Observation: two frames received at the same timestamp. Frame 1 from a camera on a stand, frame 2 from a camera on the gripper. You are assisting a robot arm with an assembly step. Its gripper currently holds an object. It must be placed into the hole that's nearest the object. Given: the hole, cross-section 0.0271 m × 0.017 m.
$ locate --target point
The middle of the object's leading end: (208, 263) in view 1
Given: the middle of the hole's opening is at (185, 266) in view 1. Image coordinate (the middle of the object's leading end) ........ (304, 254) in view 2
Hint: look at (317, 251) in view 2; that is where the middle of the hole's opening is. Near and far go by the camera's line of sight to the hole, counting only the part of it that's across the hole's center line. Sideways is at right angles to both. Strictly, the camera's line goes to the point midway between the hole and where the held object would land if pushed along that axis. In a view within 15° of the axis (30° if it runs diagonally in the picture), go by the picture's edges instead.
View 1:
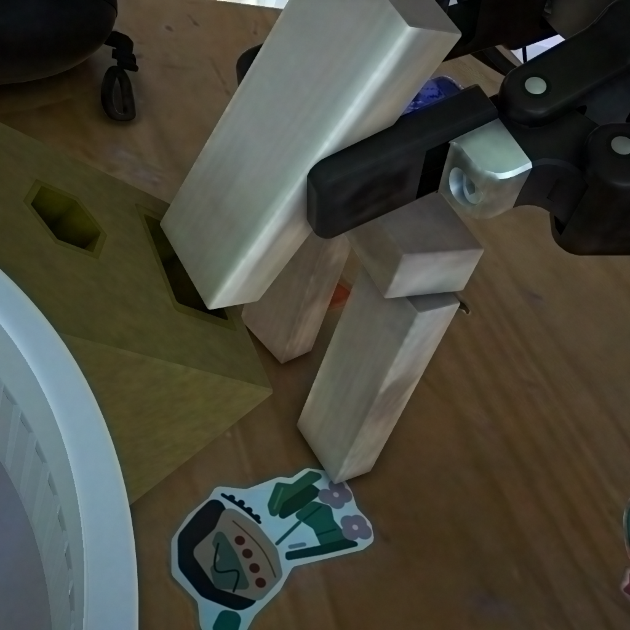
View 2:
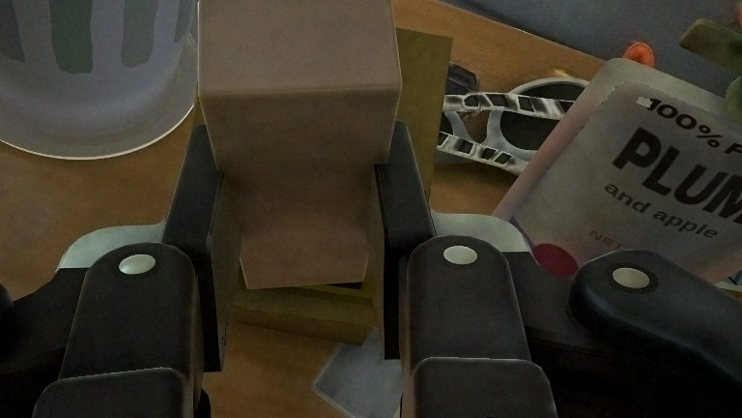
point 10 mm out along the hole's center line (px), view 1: (215, 239)
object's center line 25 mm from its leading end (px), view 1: (258, 188)
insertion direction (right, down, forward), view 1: [-0.73, 0.59, 0.35]
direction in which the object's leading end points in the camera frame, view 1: [-0.50, 0.58, 0.64]
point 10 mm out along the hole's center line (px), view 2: (318, 252)
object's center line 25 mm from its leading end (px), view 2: (302, 206)
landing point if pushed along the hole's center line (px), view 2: (304, 253)
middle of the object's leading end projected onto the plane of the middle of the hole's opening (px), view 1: (192, 277)

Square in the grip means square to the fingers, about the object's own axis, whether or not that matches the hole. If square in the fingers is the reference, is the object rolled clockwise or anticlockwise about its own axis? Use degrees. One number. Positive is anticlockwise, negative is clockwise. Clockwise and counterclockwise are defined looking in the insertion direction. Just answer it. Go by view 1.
2

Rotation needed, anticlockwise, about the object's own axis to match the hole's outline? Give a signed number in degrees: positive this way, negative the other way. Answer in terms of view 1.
-12

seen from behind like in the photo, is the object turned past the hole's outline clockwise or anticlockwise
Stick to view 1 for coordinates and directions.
anticlockwise

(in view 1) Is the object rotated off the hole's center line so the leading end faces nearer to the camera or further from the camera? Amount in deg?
18° further

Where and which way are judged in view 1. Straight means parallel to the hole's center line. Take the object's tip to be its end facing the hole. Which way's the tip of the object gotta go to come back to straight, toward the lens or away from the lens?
Toward

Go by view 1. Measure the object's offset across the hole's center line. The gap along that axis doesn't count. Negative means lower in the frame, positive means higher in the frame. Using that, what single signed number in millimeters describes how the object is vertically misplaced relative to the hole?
-2.8 mm

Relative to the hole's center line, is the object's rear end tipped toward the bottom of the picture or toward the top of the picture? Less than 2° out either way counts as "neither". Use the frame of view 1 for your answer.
up
